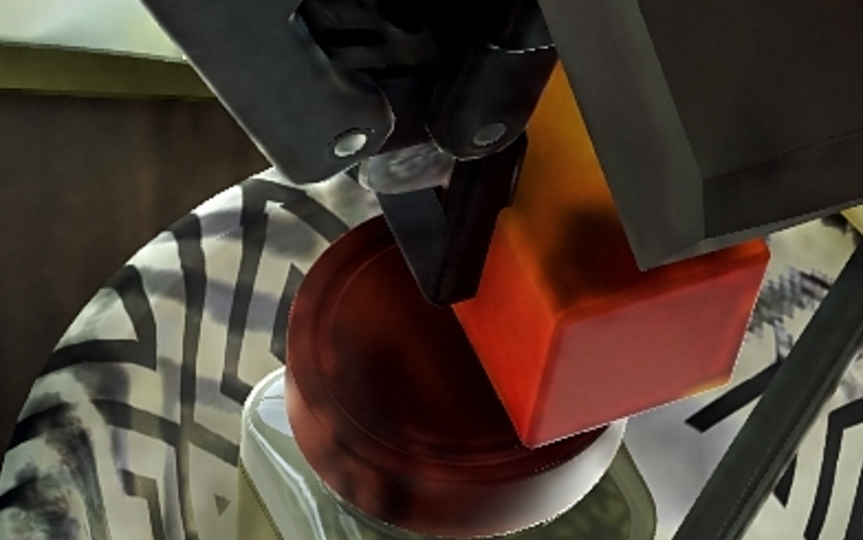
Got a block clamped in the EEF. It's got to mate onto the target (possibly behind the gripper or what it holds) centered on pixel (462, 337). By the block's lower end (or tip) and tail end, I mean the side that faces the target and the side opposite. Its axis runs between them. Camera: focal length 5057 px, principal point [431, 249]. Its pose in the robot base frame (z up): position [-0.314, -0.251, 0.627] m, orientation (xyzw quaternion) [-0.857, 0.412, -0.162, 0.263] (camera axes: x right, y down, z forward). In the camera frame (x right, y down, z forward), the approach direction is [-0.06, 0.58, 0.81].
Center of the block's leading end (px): [528, 230]
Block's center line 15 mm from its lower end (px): [545, 161]
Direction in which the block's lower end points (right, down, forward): [-0.12, 0.56, 0.82]
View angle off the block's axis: 35°
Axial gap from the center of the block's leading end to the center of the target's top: 8.2 mm
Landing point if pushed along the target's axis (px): [523, 268]

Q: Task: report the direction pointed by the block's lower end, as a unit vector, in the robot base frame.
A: [-0.01, 0.07, -1.00]

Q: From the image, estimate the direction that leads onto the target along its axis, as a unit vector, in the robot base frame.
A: [0.00, 0.00, -1.00]

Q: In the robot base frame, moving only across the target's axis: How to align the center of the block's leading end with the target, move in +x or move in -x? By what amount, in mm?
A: 13.5 mm -x

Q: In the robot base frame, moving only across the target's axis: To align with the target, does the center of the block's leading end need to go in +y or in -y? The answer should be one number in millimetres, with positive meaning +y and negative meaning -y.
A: -0.5

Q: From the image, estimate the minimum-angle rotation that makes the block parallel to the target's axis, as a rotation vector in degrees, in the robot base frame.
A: [-4, -1, 0]

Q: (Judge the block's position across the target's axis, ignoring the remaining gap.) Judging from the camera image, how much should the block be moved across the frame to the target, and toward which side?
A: 6.5 mm toward the left

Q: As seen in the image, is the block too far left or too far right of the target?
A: Too far right

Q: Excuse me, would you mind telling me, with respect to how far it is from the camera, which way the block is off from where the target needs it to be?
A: Too far from the camera

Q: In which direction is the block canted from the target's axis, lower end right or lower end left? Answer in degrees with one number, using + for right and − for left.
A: -4

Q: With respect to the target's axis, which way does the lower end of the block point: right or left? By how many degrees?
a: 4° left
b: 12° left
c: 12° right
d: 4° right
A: a
